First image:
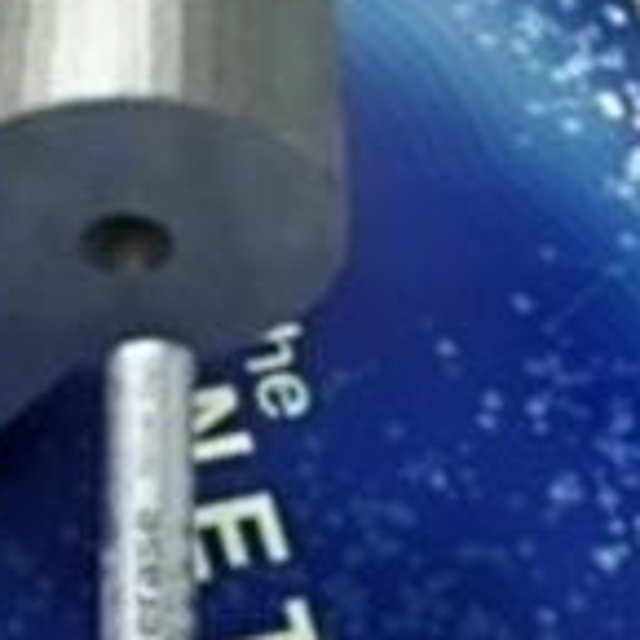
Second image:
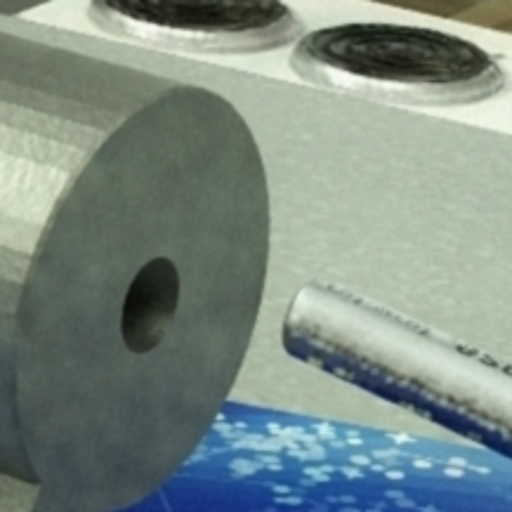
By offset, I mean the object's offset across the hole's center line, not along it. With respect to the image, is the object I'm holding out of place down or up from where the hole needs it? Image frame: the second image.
up
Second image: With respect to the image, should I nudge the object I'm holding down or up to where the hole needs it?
down
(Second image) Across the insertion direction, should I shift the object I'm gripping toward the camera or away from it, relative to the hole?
I should shift it toward the camera.
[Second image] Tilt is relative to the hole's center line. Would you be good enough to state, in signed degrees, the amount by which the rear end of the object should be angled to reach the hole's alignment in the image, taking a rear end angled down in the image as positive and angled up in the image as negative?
-7°
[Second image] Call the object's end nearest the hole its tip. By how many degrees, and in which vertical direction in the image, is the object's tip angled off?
7° up
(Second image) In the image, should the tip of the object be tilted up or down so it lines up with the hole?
down
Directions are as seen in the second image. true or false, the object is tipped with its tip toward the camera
true
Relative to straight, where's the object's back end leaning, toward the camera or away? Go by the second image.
It's leaning away from the camera.
